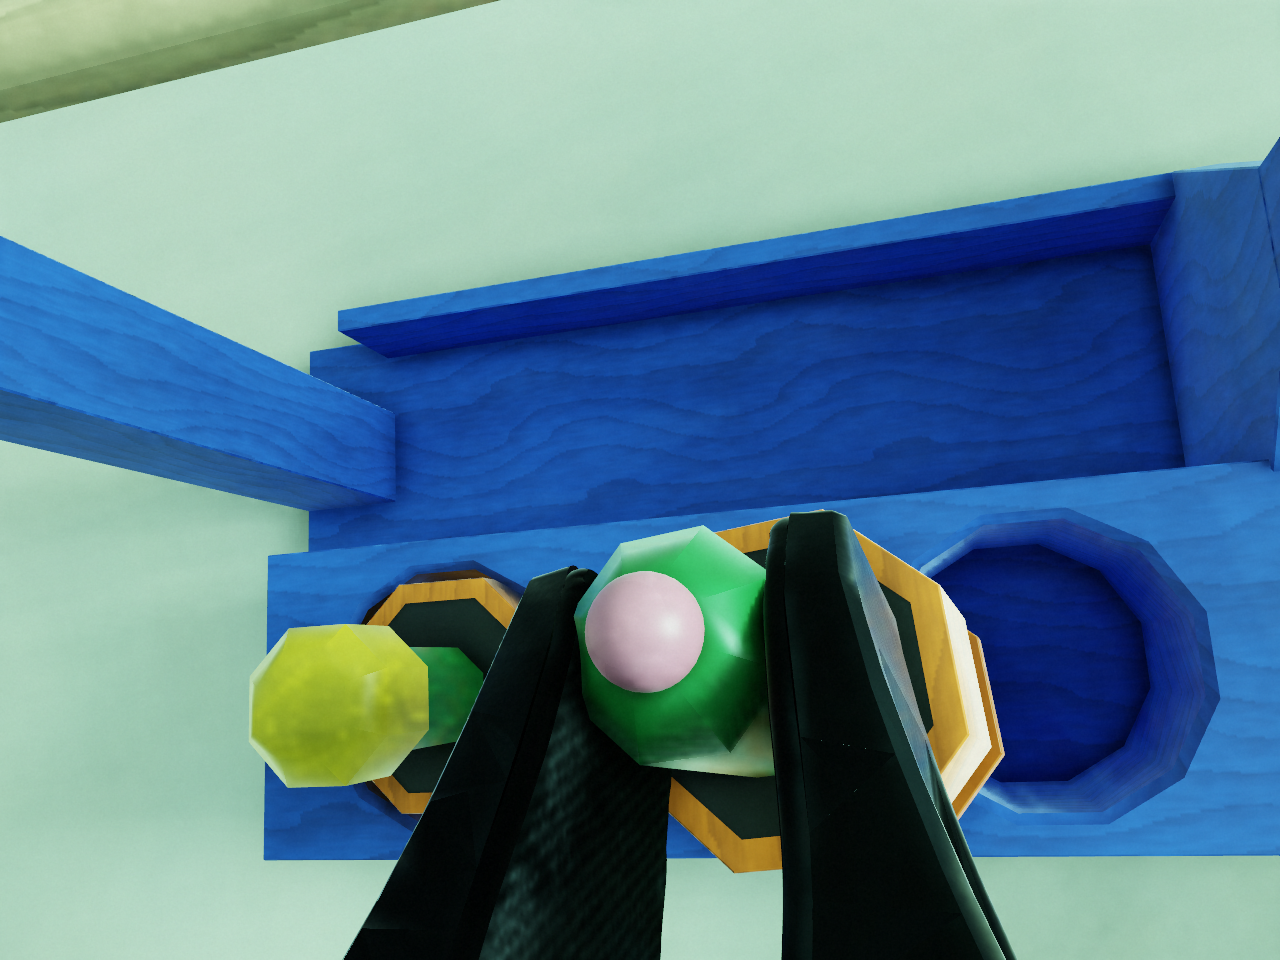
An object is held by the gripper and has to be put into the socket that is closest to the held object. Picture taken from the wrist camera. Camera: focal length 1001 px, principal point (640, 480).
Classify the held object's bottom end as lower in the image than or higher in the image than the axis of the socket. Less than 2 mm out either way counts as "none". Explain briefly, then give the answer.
Leading end at (857, 715), socket at (1042, 663)
Gap along the axis ≈ 5.3 mm
Pushed straight in, it lands at (859, 713)
Its miss has a component of 51.8 px toward the bottom of the picture
Scale that way ≈ 6.59 px/mm
Offset = 51.8 / 6.59 = 7.9 mm
=> Lower

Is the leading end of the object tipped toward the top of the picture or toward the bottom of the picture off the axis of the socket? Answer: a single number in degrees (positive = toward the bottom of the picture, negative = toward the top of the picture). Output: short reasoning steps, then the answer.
Leading end at (857, 715)
50 mm back along its center line: (758, 676)
If it were straight, that would be at (825, 743)
The difference has a component of 65.4 px toward the top of the picture
At about 9.51 px/mm, that's 65.4 / 9.51 = 6.9 mm
Its rear end leans asin(6.9 / 50) = 8° that way, so its leading end points toward the bottom of the picture
=> 8

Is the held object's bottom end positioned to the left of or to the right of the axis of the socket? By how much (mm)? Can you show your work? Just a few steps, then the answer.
Leading end at (857, 715), socket at (1042, 663)
Gap along the axis ≈ 5.3 mm
Pushed straight in, it lands at (859, 713)
Its miss has a component of 185.0 px to the left
Scale that way ≈ 6.74 px/mm
Offset = 185.0 / 6.74 = 27.4 mm
=> Left, 27.4 mm
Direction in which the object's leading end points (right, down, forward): [0.41, 0.29, 0.87]
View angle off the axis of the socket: 6°
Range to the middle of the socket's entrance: 16.6 cm
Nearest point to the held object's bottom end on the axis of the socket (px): (1046, 663)
